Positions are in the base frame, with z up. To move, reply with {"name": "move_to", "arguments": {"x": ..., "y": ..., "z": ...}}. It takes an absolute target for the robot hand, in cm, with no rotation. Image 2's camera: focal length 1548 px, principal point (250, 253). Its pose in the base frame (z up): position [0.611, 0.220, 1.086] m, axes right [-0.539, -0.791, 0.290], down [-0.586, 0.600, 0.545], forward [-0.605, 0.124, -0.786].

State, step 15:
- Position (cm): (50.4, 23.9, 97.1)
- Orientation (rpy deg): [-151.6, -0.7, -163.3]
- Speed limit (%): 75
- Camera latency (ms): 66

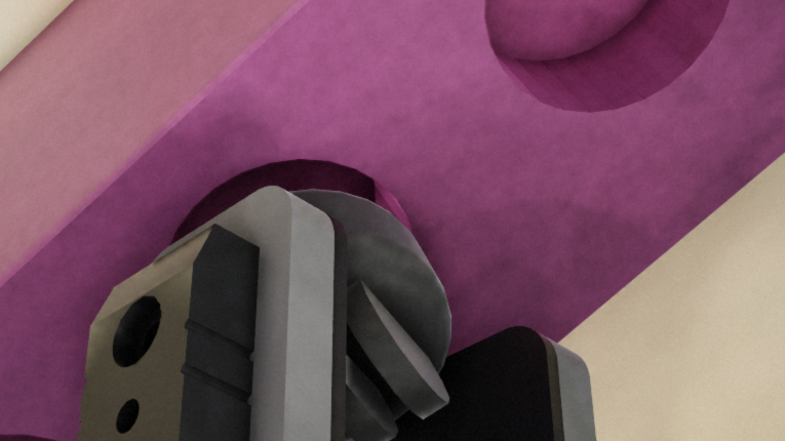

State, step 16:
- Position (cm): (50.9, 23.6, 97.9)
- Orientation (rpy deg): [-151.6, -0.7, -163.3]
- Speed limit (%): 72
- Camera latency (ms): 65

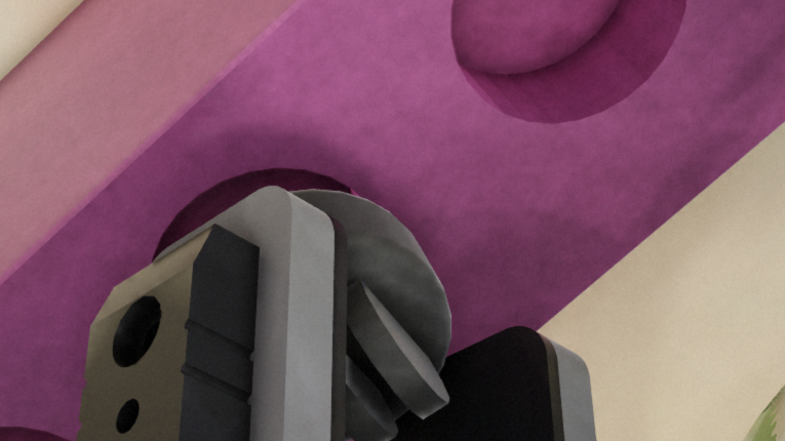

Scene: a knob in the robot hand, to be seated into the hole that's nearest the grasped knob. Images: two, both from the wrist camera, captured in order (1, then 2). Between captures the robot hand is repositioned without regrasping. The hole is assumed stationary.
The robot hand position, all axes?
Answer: (50.9, 23.6, 97.9)
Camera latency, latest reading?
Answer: 65 ms
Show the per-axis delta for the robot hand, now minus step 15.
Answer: (0.5, -0.3, 0.8)
